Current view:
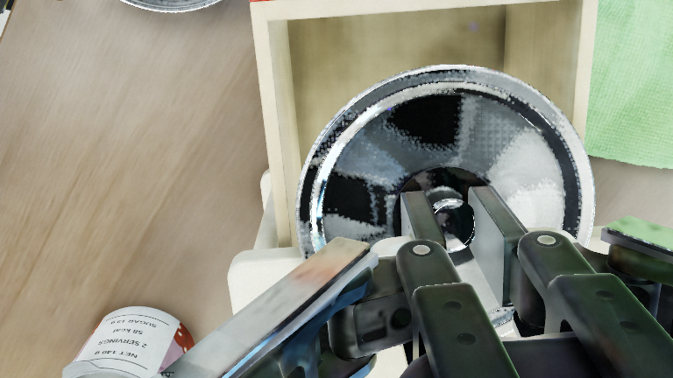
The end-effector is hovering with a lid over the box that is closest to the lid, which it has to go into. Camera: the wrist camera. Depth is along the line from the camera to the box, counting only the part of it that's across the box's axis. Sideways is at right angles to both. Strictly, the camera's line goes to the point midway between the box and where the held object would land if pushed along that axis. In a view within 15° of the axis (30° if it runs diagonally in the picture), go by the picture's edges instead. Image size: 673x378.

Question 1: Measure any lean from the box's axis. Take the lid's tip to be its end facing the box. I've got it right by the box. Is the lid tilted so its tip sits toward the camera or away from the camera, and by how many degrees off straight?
Tip away from the camera, 6.0°

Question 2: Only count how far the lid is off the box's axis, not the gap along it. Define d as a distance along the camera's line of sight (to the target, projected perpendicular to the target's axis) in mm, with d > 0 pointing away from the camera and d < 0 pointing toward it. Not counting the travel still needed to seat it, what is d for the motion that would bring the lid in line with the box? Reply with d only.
-8.7
